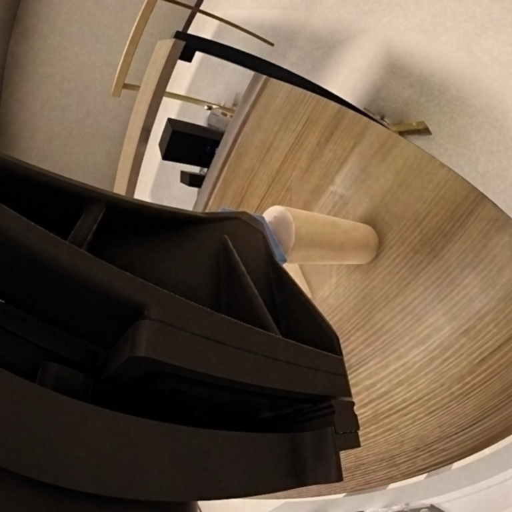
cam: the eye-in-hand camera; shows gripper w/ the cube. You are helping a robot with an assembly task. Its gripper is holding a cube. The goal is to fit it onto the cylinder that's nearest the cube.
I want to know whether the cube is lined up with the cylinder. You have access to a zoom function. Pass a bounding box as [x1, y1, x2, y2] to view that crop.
[180, 160, 350, 330]
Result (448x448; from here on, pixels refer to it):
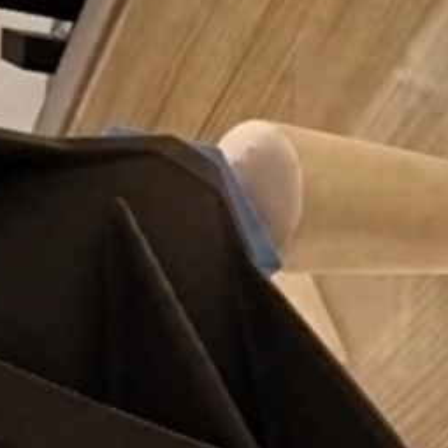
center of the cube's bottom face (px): (197, 247)
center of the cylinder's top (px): (245, 195)
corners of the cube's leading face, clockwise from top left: (122, 230), (220, 144), (285, 267), (175, 345)
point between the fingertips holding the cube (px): (128, 211)
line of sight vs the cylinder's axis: 50°
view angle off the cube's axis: 38°
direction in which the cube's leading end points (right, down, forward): [0.61, 0.01, 0.79]
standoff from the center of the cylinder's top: 7.6 mm
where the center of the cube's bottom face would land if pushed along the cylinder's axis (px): (227, 248)
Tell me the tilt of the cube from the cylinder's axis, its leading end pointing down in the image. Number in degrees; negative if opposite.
1
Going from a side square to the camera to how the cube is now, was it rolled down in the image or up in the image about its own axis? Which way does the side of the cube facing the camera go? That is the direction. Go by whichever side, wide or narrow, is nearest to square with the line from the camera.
up
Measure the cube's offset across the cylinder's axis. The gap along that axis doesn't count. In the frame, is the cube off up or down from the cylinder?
down
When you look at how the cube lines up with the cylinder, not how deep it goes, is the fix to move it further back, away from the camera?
No
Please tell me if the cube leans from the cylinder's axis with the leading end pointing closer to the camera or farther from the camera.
farther
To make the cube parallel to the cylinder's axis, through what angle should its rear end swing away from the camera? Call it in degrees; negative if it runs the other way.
15
